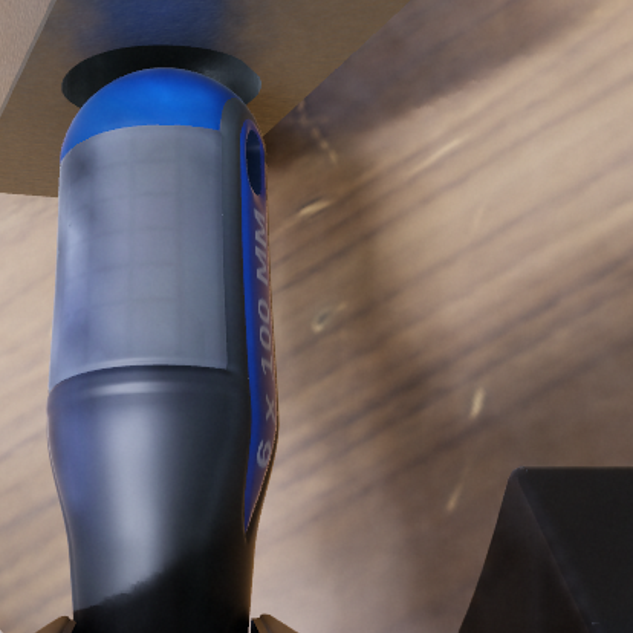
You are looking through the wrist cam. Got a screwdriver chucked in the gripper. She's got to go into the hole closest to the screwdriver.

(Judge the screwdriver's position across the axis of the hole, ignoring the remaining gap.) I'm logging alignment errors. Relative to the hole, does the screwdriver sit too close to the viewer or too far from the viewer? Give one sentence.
It sits too close to the viewer.

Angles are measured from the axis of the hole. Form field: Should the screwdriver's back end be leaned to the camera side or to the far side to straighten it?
The back end should be leaned 5.2° to the far side.

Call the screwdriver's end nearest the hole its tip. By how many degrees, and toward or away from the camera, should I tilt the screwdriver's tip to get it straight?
5.2 degrees, toward the camera.
